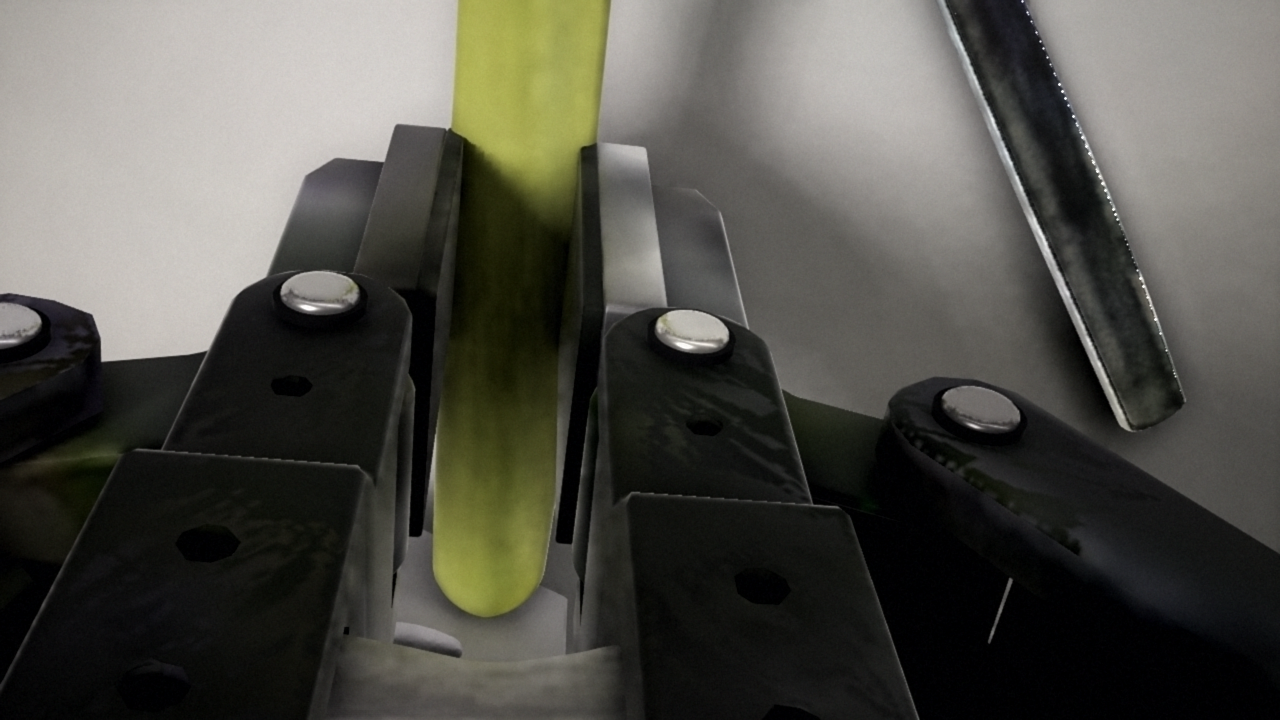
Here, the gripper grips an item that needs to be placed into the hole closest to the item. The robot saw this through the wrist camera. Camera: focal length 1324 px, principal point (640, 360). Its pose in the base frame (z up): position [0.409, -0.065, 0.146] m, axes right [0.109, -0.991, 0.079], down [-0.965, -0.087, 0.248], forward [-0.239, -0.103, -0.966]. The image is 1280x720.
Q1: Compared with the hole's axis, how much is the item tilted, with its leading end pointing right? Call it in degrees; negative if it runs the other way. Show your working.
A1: Leading end at (486, 598)
50 mm back along its center line: (517, 212)
If it were straight, that would be at (521, 209)
The difference has a component of 3.6 px left
At about 10.2 px/mm, that's 3.6 / 10.2 = 0.4 mm
Its tail end leans asin(0.4 / 50) = 0° that way
Final answer: 0
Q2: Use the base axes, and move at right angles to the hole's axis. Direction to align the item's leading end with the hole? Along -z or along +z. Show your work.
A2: Move right ≈ -10.2 mm, along [0.01, -1.00, -0.04]
Move to the far side ≈ -7.9 mm, along [0.28, 0.04, -0.96]
z: -10.2 × -0.04 + -7.9 × -0.96 = 8.0 mm
Final answer: +z
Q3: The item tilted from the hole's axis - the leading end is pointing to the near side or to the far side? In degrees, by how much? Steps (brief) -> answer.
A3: Leading end at (486, 598)
50 mm back along its center line: (517, 212)
If it were straight, that would be at (521, 209)
The difference has a component of 3.0 px to the near side
At about 4.2 px/mm, that's 3.0 / 4.2 = 0.7 mm
Its tail end leans asin(0.7 / 50) = 1° that way, so its leading end points to the far side
Final answer: far side, 1 degree
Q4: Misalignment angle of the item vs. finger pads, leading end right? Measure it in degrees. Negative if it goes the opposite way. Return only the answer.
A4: 0
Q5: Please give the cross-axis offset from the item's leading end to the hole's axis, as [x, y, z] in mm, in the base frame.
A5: [-2.3, 9.9, 7.9]
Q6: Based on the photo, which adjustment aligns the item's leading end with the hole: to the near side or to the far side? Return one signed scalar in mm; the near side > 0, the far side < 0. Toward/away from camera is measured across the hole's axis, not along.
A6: 7.9
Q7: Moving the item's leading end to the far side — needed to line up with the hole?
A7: no
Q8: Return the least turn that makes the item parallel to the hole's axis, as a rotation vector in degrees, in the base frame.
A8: [0, 1, 0]
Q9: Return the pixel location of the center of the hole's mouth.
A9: (392, 647)
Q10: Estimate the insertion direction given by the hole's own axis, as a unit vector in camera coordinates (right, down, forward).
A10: [-0.13, 0.86, 0.50]
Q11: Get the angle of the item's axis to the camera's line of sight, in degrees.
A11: 48 degrees
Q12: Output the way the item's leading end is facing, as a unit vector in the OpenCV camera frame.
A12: [-0.12, 0.85, 0.51]
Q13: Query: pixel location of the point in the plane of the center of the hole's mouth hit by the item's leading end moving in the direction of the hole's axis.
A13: (485, 604)
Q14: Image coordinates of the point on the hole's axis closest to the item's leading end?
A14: (393, 641)
